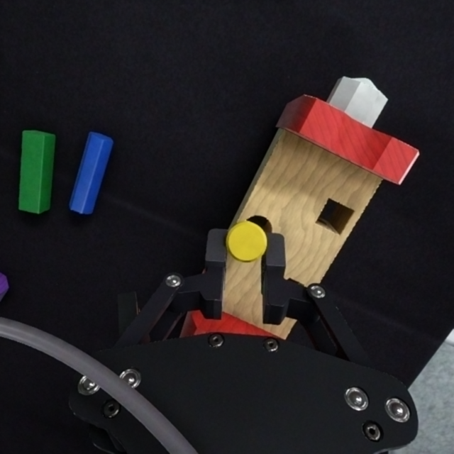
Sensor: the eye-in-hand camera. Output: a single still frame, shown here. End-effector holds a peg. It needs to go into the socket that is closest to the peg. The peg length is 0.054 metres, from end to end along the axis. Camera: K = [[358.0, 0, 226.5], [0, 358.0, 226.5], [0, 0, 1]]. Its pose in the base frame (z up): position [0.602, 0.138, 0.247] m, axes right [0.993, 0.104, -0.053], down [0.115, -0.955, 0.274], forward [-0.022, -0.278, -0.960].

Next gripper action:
Tilt the peg's tail end 14° farther from the camera, pivoting on its leading end. Shift the peg 6.9 mm right. Then guide it straight in.
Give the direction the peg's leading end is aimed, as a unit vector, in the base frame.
[0.01, -0.25, -0.97]
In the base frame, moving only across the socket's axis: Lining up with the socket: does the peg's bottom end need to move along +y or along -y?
+y
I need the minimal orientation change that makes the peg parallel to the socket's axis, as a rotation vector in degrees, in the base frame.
[14, 1, 0]
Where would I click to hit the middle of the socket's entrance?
(257, 229)
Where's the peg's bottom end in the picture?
(244, 235)
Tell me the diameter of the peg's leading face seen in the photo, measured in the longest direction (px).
29
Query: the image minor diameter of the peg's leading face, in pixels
29
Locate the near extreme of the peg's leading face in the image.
(243, 220)
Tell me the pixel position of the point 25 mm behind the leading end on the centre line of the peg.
(245, 238)
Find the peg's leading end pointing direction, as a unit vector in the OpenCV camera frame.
[0.03, -0.03, 1.00]
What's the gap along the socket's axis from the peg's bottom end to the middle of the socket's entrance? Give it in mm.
7.8 mm
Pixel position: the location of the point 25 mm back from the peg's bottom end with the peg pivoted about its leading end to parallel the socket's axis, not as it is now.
(244, 251)
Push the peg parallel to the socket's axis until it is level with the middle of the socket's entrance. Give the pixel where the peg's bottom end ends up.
(244, 231)
